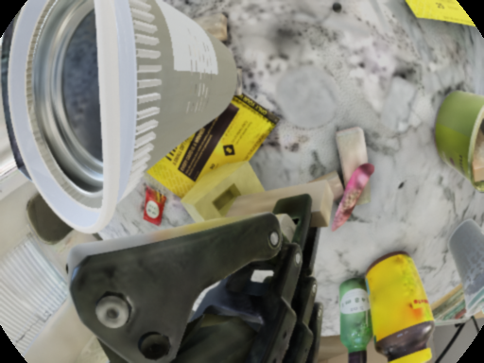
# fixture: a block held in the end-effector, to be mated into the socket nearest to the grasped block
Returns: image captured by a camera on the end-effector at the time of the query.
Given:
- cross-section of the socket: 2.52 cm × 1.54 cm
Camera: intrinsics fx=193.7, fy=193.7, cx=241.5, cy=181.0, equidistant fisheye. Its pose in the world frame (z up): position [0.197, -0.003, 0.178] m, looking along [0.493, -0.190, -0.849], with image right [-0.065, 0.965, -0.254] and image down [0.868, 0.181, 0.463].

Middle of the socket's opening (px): (228, 199)
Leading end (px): (235, 213)
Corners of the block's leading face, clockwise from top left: (237, 195), (247, 207), (234, 230), (222, 218)
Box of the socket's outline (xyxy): [211, 182, 243, 217]
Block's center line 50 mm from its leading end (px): (290, 207)
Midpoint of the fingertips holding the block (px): (300, 211)
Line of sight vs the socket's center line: 30°
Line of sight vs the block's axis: 44°
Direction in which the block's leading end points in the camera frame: [-0.71, 0.18, 0.68]
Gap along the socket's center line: 5.1 mm
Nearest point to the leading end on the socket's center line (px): (231, 200)
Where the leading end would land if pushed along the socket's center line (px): (232, 212)

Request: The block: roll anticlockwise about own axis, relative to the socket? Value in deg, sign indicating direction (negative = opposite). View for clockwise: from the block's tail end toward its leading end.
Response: 8

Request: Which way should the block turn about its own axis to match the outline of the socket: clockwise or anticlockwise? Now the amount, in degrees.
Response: Clockwise, 8°

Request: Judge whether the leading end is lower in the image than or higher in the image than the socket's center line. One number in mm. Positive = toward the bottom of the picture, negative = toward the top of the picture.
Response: 9.4

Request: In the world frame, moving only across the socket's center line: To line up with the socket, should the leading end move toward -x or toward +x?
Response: -x

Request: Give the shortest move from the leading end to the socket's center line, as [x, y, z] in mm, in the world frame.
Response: [-9.9, -4.8, -2.3]

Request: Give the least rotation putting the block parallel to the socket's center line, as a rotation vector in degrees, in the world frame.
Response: [13, 9, -1]

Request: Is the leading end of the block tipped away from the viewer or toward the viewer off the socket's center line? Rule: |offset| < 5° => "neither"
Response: Toward

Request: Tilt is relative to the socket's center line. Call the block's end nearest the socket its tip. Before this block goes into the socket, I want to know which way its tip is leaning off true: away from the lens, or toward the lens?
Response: Toward the lens

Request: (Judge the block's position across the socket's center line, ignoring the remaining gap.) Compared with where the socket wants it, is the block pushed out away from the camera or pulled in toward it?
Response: Pushed out

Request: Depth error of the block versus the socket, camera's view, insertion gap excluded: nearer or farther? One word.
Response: farther

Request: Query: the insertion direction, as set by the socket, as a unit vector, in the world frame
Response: [0.46, -0.69, -0.56]

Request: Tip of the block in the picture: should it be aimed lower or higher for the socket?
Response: higher

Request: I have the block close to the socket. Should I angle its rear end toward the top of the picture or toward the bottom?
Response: Bottom

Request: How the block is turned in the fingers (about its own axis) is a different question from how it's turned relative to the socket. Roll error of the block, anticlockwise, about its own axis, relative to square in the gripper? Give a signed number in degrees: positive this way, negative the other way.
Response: 7
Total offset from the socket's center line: 11.2 mm
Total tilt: 16°
